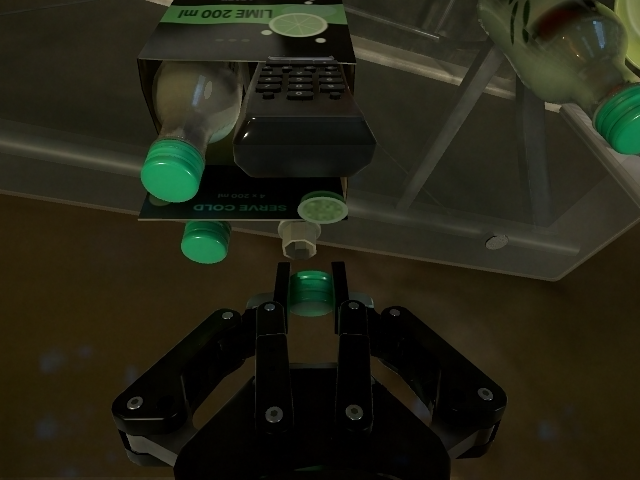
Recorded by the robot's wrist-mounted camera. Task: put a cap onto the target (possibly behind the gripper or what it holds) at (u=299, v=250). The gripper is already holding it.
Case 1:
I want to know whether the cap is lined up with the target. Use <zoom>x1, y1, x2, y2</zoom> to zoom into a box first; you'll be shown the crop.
<zoom>250, 220, 360, 330</zoom>
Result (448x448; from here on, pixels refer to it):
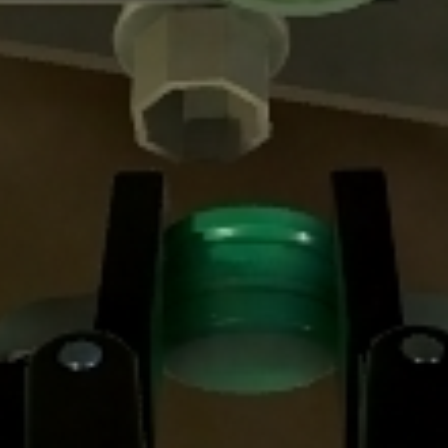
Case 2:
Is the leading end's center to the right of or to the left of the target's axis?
Right
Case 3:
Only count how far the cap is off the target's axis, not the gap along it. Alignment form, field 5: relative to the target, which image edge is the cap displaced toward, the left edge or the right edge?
Right edge
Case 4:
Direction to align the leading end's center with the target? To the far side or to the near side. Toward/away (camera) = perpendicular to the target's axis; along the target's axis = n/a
Near side
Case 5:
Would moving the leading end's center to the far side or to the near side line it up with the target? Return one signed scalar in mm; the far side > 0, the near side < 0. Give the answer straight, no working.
-3.6
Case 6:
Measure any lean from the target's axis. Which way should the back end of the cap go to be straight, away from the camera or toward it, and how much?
Toward the camera, 8 degrees.
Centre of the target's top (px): (201, 123)
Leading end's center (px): (248, 246)
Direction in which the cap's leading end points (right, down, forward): [-0.02, -0.85, 0.52]
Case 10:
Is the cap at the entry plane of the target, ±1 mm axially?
No
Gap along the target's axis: 18.6 mm
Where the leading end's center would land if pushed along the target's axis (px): (245, 138)
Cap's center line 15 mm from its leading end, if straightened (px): (250, 343)
